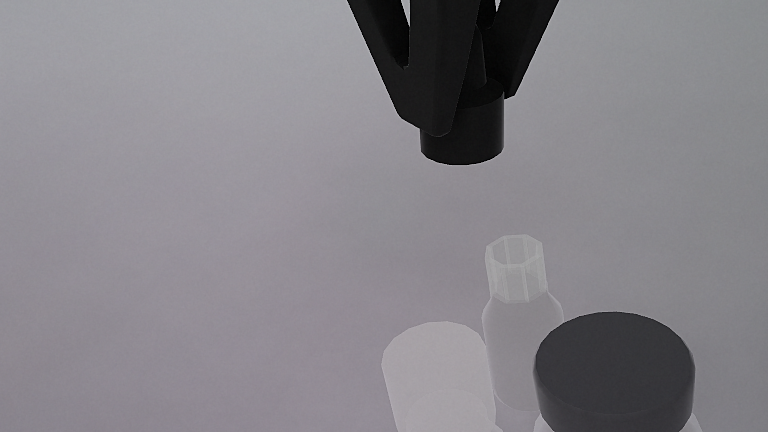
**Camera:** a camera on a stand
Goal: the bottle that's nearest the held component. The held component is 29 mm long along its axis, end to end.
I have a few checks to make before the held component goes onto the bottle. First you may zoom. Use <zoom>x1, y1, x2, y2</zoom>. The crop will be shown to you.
<zoom>350, 20, 650, 320</zoom>
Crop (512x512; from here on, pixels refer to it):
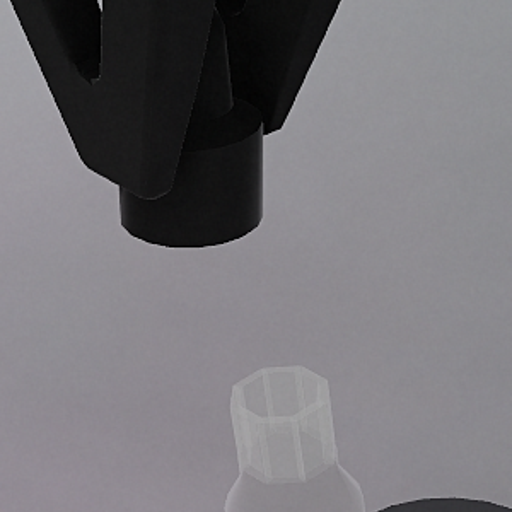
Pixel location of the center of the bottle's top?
(278, 393)
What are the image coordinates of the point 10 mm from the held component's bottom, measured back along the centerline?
(188, 143)
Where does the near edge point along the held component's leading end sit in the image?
(194, 249)
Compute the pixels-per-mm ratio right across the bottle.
7.3
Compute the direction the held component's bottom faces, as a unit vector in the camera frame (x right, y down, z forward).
[0.08, 0.85, 0.52]
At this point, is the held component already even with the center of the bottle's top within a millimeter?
No
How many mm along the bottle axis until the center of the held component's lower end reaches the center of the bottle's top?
29 mm
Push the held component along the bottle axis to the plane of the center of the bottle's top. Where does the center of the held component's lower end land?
(219, 399)
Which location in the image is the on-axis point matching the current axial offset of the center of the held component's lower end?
(254, 207)
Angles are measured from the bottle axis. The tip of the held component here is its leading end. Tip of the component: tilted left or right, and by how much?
Left by 6°
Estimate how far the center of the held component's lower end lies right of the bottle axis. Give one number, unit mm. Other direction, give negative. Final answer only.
-8
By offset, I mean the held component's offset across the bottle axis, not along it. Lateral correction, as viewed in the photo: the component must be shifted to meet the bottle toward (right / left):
Right
